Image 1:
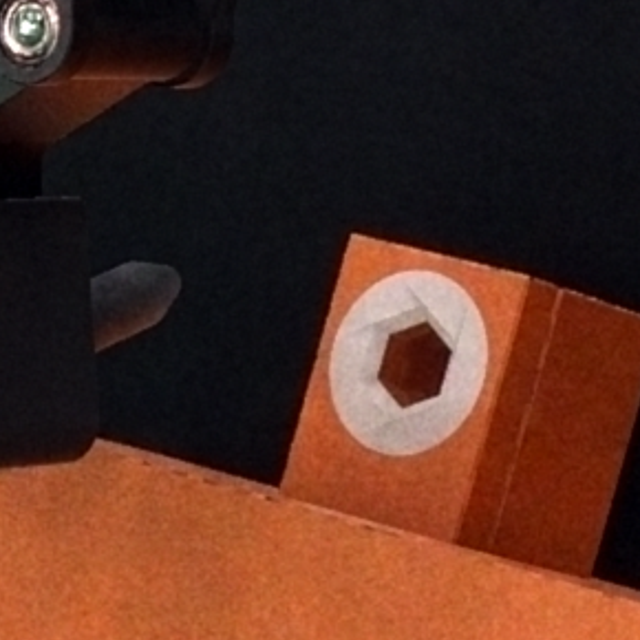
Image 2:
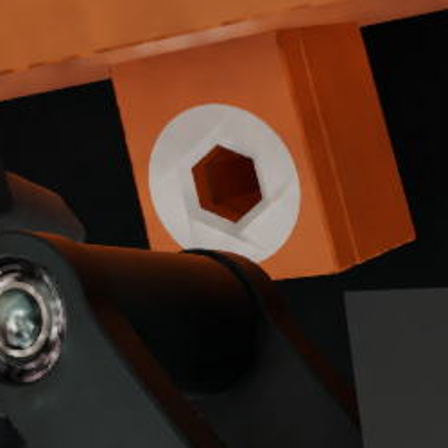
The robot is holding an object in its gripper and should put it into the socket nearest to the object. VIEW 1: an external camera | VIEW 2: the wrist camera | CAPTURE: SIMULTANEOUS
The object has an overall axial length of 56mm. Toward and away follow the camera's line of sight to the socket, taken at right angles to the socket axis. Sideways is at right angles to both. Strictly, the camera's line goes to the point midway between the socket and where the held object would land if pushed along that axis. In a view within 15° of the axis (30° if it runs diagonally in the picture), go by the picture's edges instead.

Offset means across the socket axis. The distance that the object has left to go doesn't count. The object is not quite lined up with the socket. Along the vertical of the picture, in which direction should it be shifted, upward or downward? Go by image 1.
Downward
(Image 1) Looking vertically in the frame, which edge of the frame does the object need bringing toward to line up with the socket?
The bottom edge
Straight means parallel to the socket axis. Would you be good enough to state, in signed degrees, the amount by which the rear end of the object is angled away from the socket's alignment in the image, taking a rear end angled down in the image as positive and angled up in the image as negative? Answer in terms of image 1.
+24°
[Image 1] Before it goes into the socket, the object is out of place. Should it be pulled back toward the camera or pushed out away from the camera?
Pulled back
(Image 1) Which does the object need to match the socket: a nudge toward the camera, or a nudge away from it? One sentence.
It needs a nudge toward the camera.
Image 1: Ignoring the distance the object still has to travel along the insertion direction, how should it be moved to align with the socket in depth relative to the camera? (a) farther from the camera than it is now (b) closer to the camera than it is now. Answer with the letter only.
b
